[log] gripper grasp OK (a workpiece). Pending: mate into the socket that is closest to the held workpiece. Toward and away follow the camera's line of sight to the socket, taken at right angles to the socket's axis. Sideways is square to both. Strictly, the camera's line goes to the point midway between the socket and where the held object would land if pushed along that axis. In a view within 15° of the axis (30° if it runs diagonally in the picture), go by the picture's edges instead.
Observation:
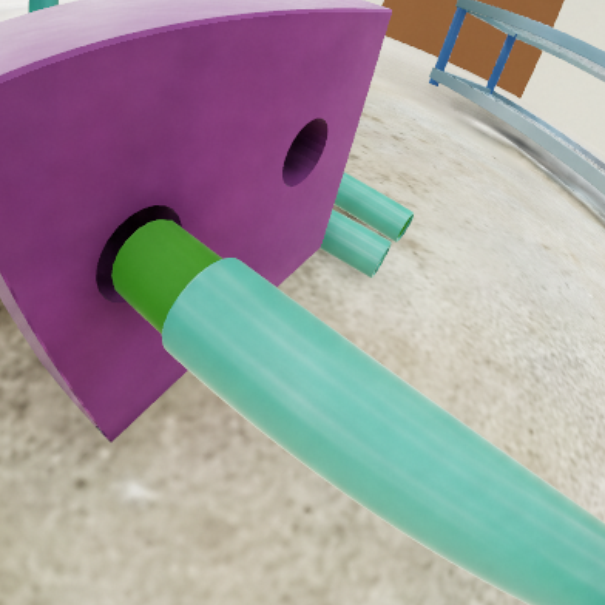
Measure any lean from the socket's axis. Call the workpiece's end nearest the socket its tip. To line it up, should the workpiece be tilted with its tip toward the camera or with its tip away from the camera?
Tilt it 2° with its tip away from the camera.

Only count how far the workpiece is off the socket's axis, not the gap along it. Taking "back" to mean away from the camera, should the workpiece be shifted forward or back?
back

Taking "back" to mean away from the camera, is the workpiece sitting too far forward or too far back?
too far forward

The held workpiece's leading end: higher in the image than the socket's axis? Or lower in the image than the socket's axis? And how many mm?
0.4 mm higher

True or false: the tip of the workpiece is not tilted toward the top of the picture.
False

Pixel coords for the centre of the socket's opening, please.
(141, 256)

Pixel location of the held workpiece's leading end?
(145, 257)

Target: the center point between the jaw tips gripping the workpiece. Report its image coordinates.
(601, 597)

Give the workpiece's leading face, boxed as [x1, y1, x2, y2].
[109, 217, 178, 293]

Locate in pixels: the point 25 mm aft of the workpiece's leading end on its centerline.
(228, 326)

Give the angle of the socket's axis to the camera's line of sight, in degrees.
54

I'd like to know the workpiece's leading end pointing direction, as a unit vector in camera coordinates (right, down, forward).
[-0.79, -0.57, 0.23]

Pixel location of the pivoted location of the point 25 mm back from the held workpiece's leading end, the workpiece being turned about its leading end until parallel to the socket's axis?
(229, 322)

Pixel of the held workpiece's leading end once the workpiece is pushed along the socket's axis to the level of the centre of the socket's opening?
(139, 251)
